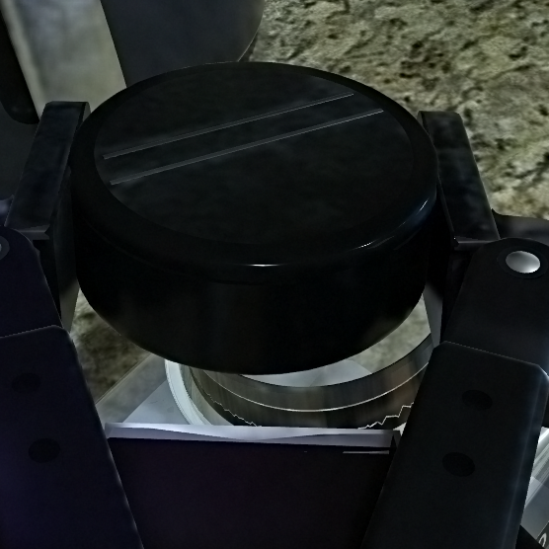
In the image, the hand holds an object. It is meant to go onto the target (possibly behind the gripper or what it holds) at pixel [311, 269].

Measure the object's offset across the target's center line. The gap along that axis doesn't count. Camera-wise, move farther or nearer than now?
Farther
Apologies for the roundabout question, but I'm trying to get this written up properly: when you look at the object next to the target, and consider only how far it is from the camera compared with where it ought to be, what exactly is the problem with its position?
It's too close to the camera
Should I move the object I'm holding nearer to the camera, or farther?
I should move it farther.
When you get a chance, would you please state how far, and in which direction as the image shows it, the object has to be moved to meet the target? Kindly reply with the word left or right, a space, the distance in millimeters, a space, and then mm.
right 9.0 mm
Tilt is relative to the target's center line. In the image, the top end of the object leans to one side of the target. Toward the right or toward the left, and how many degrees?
Toward the right, 10.3°
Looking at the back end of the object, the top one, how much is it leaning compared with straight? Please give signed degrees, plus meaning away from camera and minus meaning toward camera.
+7.1°
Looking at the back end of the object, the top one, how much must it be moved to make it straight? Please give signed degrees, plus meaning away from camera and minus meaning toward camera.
-7.1°
